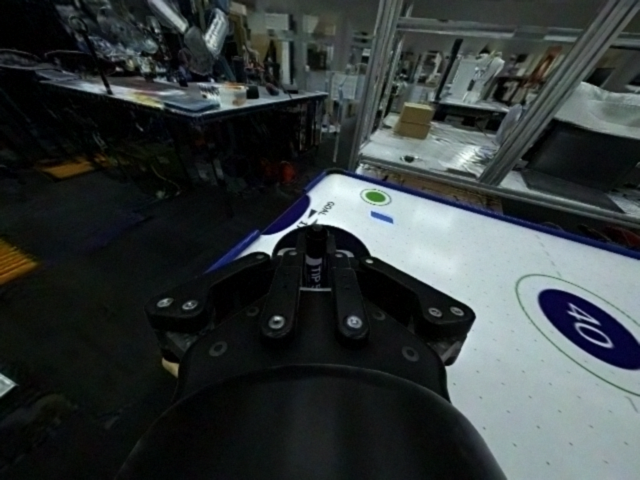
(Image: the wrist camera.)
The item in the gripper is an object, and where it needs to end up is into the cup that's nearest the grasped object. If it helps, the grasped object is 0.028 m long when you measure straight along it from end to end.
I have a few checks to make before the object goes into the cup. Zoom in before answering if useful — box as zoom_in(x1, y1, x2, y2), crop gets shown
zoom_in(200, 170, 380, 350)
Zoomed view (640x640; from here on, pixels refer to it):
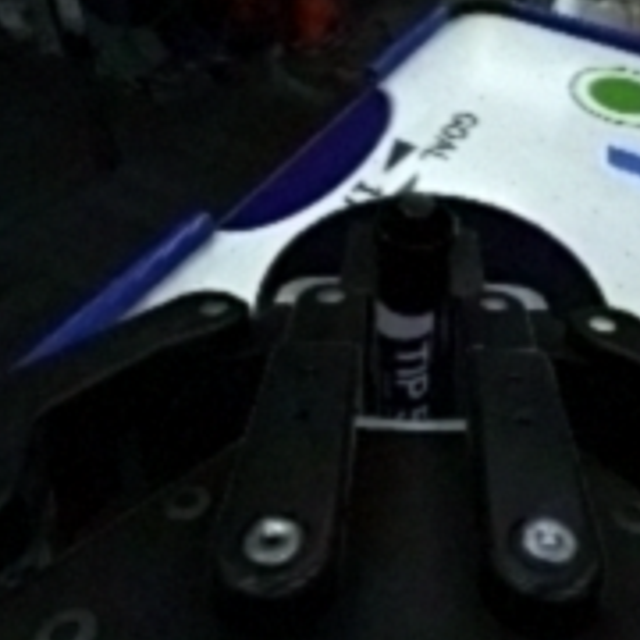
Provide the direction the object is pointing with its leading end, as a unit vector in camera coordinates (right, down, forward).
[-0.07, 0.73, 0.68]
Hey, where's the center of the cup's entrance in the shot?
(436, 306)
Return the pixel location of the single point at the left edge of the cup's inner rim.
(265, 286)
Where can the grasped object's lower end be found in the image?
(410, 293)
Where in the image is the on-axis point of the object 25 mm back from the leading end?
(416, 213)
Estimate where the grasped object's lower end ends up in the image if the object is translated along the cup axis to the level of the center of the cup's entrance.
(409, 305)
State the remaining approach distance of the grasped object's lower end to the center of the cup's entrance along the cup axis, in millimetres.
4.7 mm
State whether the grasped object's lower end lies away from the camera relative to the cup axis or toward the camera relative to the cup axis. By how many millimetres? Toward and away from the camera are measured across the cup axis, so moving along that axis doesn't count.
Toward, 0.7 mm
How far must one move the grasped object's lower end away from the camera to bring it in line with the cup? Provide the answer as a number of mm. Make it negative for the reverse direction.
0.7
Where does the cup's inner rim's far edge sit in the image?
(447, 197)
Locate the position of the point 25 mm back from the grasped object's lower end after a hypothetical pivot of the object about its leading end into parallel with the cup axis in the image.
(417, 215)
